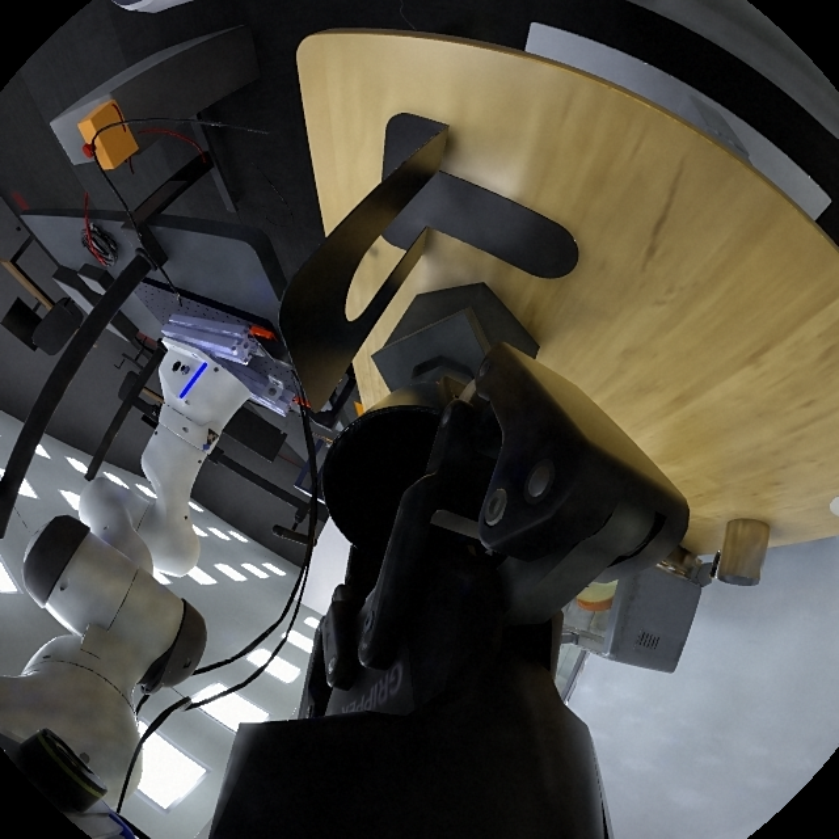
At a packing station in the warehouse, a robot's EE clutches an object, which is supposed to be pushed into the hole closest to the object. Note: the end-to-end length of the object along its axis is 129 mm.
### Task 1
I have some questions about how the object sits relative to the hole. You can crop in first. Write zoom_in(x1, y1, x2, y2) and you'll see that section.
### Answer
zoom_in(340, 310, 570, 540)
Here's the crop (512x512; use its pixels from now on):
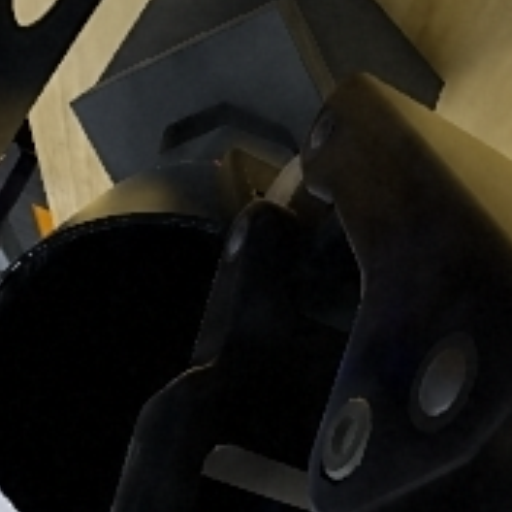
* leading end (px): (230, 210)
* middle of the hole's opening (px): (230, 185)
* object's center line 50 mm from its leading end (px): (213, 265)
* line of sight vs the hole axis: 28°
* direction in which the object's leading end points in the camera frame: [0.15, -0.33, 0.93]
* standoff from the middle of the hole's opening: 16.2 mm
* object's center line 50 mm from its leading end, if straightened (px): (181, 287)
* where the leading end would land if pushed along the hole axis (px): (243, 190)
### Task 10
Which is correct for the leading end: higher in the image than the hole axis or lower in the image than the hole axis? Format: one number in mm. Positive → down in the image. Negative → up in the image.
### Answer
+1.1
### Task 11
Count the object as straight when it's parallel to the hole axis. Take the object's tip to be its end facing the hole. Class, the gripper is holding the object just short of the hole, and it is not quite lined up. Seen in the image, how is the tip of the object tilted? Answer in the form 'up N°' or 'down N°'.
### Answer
down 9°
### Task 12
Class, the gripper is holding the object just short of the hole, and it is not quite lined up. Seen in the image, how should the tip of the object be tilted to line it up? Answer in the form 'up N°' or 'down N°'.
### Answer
up 9°
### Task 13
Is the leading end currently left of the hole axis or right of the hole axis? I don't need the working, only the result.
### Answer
right
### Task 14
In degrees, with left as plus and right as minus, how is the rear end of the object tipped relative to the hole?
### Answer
-10°
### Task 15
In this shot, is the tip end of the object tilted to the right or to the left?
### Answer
It's tilted to the left.
